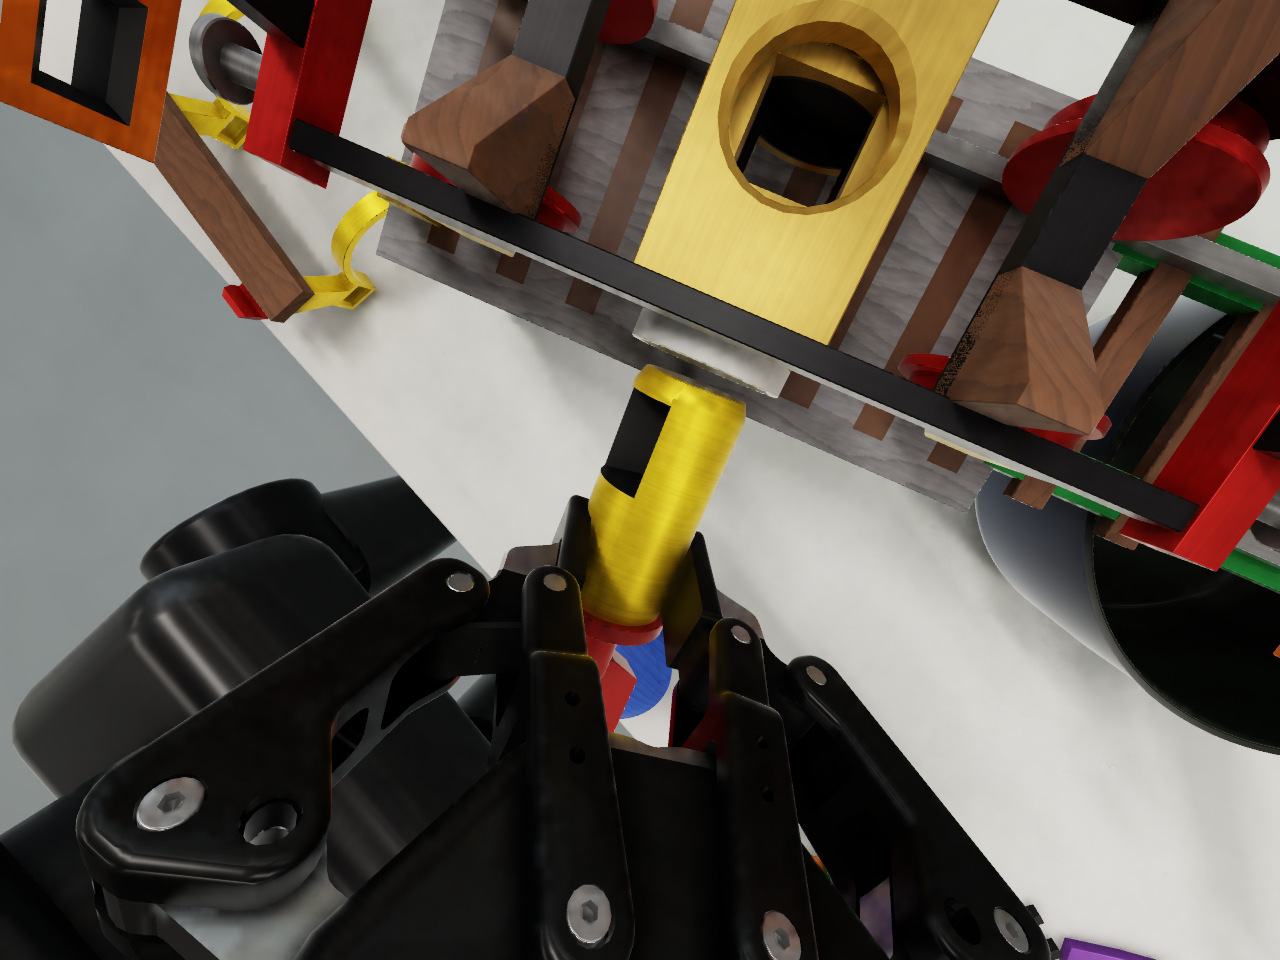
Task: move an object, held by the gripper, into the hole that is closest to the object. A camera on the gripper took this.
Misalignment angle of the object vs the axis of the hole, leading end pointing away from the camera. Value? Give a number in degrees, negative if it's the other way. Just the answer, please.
-2
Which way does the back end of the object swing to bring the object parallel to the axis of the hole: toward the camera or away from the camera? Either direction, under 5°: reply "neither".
neither
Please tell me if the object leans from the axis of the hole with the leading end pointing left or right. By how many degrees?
2° left
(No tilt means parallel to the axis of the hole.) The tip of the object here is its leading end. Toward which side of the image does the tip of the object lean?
Left
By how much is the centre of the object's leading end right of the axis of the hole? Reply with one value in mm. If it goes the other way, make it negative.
0.0
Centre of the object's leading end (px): [696, 383]
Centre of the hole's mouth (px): [704, 365]
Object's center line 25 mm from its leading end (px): [662, 467]
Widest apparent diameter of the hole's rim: 134 px
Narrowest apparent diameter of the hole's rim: 3 px
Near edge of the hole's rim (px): [705, 364]
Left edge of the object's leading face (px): [645, 362]
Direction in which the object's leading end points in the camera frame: [0.36, -0.89, -0.27]
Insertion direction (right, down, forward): [0.39, -0.89, -0.24]
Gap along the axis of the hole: 5.0 mm
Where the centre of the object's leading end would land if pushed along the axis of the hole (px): [704, 365]
